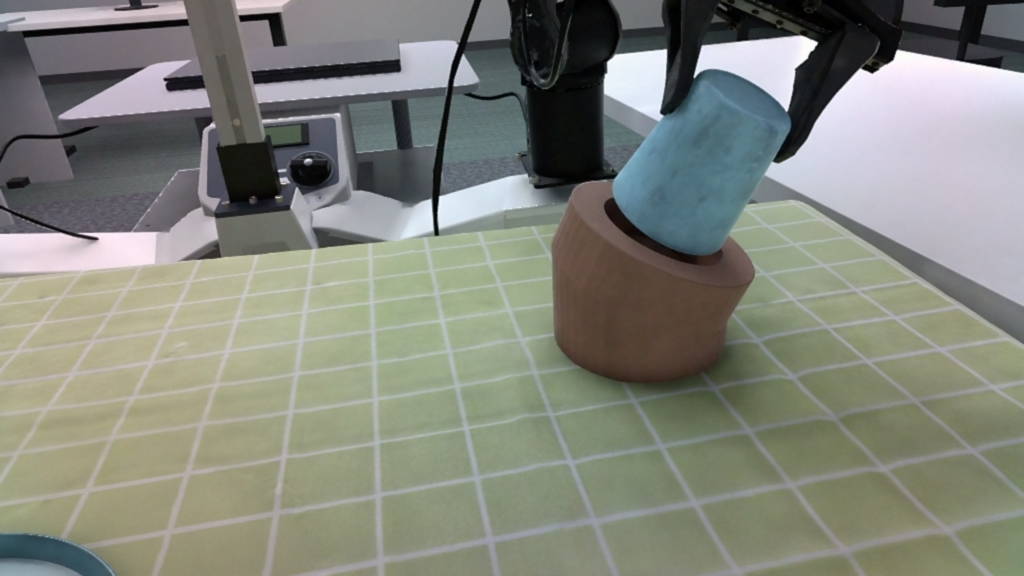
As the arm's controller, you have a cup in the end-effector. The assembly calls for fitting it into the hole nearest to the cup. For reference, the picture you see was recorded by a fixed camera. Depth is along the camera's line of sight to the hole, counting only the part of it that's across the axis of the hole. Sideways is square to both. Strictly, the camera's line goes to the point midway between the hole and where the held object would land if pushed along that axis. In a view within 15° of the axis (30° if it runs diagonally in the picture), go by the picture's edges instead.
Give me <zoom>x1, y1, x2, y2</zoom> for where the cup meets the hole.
<zoom>520, 20, 800, 300</zoom>
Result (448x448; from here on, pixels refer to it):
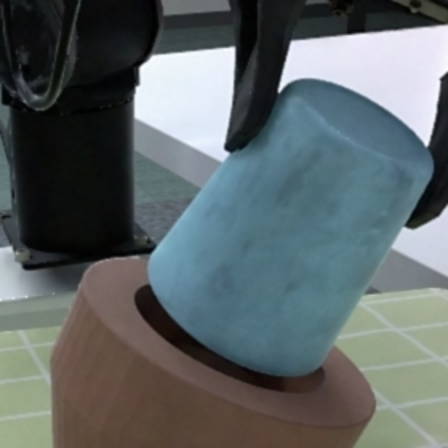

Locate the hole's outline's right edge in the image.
(325, 381)

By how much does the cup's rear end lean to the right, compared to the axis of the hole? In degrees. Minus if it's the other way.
+7

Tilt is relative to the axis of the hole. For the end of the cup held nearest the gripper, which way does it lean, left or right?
right

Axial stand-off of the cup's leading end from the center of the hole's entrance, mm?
8.1 mm

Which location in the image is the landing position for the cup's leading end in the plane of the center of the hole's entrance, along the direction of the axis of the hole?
(227, 325)

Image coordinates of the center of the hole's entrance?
(229, 334)

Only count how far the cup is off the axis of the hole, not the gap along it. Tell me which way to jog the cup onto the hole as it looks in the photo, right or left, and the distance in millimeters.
Right, 2.4 millimeters

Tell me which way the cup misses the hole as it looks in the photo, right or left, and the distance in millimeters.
Left, 2.4 millimeters

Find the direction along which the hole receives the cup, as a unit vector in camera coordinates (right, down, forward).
[-0.33, 0.81, 0.49]

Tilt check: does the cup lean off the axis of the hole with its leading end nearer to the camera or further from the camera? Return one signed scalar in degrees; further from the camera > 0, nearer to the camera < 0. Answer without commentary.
+9

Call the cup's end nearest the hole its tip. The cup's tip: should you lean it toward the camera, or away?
toward

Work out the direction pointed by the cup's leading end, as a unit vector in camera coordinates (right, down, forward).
[-0.37, 0.68, 0.64]

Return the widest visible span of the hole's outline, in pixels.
209 px

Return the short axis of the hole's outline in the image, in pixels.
71 px

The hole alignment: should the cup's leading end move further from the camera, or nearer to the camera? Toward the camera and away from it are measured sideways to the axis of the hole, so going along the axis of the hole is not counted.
Nearer

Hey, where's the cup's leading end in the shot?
(236, 307)

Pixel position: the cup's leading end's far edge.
(259, 268)
